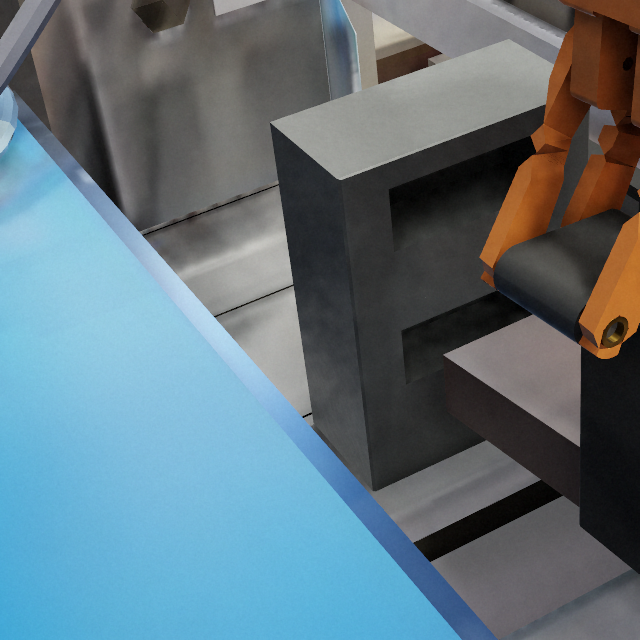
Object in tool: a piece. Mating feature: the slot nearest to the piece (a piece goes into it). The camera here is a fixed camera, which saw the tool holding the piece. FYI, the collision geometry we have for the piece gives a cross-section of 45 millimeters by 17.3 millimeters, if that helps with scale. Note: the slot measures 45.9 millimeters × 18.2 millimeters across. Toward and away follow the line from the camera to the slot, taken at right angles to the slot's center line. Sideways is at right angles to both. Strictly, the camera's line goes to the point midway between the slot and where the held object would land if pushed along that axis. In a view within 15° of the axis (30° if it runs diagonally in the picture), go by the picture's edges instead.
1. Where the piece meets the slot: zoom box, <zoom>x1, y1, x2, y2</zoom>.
<zoom>330, 150, 640, 460</zoom>
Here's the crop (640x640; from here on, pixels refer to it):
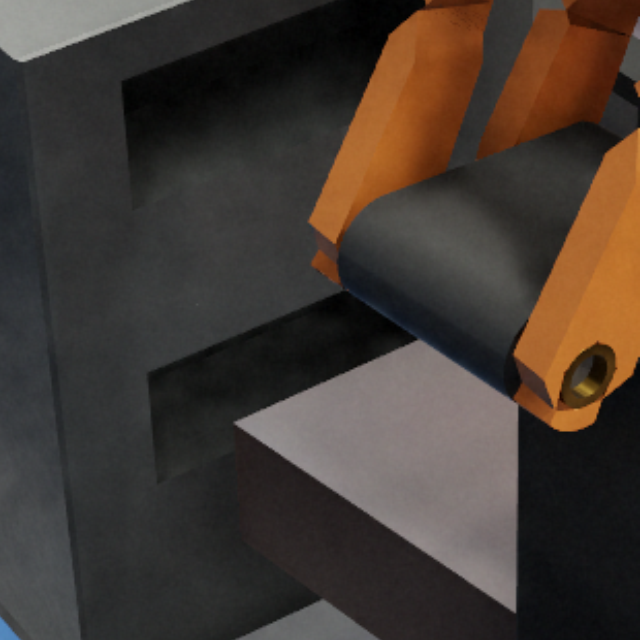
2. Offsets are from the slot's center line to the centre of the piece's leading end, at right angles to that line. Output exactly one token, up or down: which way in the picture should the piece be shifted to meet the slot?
down
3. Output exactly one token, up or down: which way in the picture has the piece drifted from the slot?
up
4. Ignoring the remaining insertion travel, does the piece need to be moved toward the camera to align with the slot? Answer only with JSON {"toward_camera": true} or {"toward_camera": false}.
{"toward_camera": true}
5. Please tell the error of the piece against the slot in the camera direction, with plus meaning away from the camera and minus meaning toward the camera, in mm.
+1.0 mm
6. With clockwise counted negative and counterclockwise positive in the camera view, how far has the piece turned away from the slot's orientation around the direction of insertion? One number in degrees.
-3°
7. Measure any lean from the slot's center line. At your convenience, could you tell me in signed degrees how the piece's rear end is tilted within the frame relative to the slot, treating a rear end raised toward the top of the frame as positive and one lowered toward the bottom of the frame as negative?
+7°
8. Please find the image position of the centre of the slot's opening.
(302, 365)
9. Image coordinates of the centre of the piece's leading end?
(379, 416)
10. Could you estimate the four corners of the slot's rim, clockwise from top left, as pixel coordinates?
(147, 373), (446, 247), (447, 357), (157, 484)
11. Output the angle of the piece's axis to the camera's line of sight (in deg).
49
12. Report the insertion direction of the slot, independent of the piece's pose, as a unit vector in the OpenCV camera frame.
[-0.47, -0.48, 0.74]
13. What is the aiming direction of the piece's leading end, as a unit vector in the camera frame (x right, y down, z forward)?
[-0.53, -0.39, 0.75]
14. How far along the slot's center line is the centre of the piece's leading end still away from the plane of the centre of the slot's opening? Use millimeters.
14.8 mm
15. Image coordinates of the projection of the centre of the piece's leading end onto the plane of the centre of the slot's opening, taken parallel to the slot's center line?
(314, 359)
